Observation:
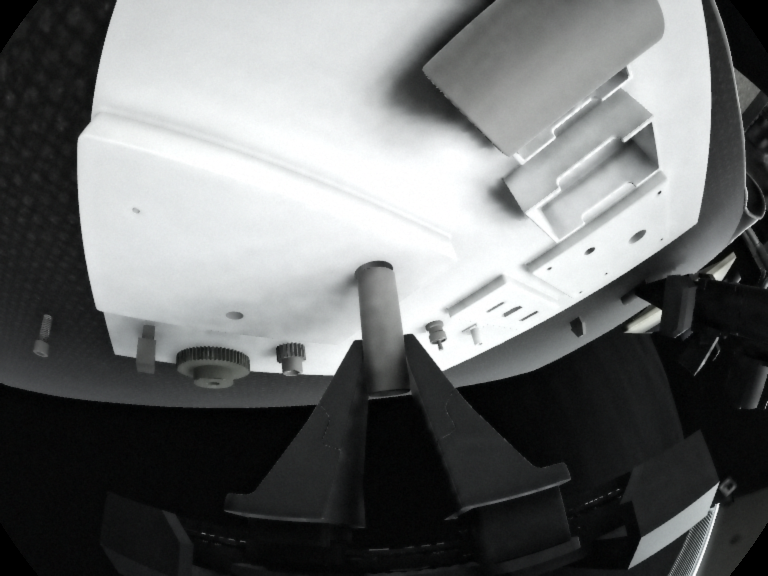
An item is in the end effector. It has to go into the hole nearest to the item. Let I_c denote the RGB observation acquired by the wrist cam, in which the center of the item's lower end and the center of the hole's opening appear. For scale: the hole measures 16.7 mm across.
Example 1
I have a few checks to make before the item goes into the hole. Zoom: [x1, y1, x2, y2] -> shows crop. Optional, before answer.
[270, 240, 460, 430]
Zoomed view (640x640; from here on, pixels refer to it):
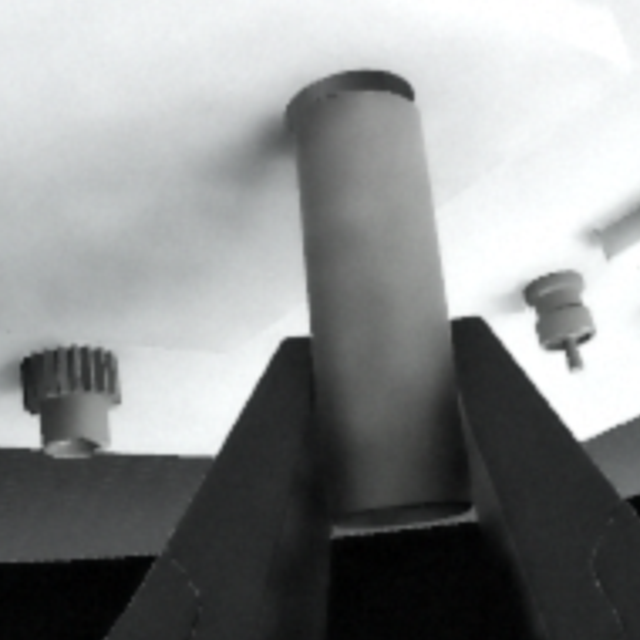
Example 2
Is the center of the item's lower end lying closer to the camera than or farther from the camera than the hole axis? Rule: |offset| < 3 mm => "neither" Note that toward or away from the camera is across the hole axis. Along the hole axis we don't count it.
neither
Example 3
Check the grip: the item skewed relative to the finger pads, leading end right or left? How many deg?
0 degrees
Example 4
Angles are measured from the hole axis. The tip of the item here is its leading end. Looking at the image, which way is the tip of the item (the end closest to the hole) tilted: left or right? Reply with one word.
right
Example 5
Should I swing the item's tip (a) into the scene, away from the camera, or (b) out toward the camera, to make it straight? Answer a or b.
a
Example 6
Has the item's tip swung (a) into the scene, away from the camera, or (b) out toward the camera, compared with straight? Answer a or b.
b
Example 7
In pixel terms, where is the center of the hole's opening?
(349, 109)
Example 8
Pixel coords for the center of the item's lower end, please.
(357, 120)
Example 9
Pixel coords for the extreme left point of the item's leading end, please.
(293, 128)
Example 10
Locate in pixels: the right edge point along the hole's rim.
(414, 95)
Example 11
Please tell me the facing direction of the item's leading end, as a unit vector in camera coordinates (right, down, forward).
[-0.11, -0.89, 0.44]
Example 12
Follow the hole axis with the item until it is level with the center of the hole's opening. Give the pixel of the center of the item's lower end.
(352, 101)
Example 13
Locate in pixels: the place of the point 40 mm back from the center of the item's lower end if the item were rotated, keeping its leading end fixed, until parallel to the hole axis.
(425, 427)
